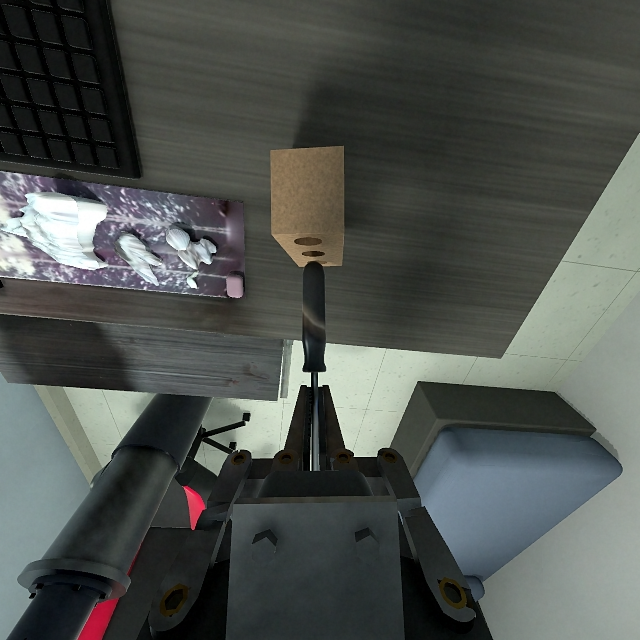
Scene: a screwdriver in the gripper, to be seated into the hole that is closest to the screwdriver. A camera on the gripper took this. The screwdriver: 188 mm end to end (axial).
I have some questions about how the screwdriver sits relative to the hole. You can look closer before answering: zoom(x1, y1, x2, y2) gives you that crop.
zoom(260, 240, 380, 360)
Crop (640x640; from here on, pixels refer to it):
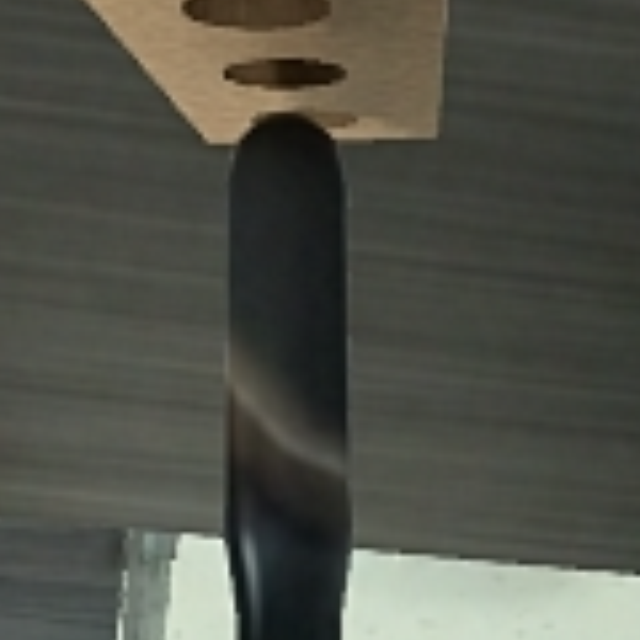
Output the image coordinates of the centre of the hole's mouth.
(284, 74)
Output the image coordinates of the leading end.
(286, 120)
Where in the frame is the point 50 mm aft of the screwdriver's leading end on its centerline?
(288, 436)
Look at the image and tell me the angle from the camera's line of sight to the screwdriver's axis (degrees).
63°
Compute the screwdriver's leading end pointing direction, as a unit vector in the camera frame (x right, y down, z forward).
[-0.01, -0.97, 0.24]
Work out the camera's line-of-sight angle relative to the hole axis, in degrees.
77°
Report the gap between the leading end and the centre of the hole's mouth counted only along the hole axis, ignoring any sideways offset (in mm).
9 mm
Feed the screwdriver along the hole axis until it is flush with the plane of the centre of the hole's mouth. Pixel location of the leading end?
(285, 64)
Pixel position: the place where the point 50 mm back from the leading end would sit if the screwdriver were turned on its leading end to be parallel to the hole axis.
(288, 445)
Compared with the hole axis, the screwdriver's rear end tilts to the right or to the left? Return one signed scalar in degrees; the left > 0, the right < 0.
0
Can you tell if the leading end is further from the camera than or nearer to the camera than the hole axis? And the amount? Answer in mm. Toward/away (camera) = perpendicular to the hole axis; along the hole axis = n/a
Can't tell exactly from this view: somewhere between 9 mm nearer and 6 mm further. I'd look again from closer, or from another side.
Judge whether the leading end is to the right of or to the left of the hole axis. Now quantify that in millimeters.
0 mm
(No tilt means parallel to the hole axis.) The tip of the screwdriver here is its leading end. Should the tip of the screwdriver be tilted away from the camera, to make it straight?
No
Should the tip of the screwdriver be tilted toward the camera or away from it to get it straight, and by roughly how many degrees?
Toward the camera, 15°
